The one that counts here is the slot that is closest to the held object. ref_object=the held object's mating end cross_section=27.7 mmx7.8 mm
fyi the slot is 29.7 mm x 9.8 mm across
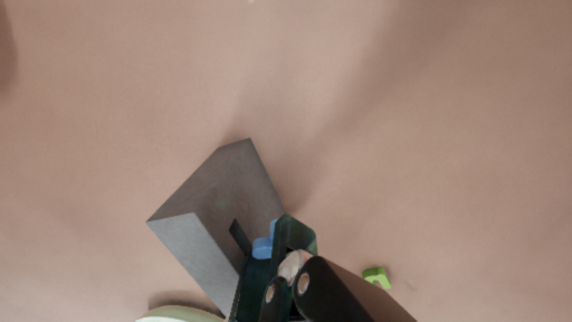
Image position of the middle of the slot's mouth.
(243, 242)
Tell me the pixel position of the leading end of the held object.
(253, 249)
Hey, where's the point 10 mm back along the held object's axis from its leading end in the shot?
(270, 246)
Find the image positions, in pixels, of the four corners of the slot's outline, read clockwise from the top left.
(235, 217), (256, 251), (251, 265), (228, 230)
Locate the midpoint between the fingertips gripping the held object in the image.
(281, 243)
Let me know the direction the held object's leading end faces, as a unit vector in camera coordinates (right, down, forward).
[-0.98, 0.17, 0.06]
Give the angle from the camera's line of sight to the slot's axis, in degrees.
57.6
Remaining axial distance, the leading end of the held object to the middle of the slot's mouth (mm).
9 mm
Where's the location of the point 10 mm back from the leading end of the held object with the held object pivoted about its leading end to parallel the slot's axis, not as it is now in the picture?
(269, 247)
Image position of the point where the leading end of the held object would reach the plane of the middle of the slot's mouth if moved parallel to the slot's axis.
(238, 251)
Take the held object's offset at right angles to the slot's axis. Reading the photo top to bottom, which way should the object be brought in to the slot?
Toward the top
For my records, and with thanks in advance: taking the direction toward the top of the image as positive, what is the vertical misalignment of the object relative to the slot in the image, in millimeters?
-5 mm
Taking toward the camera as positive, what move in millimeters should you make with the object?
-5 mm
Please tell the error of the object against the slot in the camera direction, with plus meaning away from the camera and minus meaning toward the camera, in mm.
-5 mm
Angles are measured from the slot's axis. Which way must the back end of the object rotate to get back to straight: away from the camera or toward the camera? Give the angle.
Toward the camera, 16.0°
